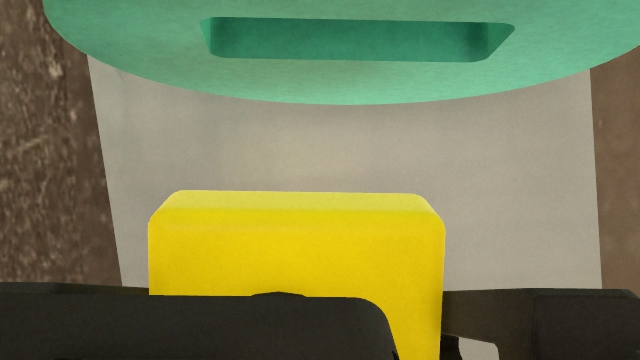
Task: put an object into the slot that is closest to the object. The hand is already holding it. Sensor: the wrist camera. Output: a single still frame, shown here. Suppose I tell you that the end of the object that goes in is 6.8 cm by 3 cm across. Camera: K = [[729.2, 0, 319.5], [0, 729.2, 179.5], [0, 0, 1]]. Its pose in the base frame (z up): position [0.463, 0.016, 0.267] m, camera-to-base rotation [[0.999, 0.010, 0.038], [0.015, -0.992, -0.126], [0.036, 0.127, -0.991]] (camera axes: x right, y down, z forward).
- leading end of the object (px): (298, 199)
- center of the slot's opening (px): (354, 41)
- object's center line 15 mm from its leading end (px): (297, 260)
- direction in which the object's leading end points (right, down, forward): [0.02, -0.99, -0.17]
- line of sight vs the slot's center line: 73 deg
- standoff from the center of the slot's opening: 35.7 mm
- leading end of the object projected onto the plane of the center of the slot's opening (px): (299, 55)

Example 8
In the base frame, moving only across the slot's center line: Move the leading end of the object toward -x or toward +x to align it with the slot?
+x

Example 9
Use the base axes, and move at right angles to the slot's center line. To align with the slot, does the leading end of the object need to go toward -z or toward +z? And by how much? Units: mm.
11.7 mm +z

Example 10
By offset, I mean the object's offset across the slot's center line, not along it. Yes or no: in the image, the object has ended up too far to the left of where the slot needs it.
Yes

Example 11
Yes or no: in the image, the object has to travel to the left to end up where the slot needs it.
No

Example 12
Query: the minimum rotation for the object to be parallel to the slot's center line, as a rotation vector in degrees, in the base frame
[-17, 0, 0]

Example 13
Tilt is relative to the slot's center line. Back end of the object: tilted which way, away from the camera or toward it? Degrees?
Away from the camera, 17°

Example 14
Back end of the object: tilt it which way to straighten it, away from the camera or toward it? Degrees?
Toward the camera, 17°

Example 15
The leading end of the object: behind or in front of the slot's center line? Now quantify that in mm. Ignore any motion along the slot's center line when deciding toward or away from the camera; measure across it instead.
11.5 mm behind

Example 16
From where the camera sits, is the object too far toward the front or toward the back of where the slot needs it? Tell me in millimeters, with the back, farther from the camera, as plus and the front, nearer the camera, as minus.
+11.5 mm

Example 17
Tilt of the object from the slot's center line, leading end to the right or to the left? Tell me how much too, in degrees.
1 deg right

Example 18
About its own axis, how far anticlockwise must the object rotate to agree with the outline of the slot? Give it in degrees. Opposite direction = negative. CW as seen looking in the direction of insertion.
-1

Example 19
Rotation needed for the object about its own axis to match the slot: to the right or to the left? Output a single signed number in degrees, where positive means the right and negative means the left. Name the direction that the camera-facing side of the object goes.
+1

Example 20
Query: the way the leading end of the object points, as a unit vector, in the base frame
[0.00, 1.00, 0.05]
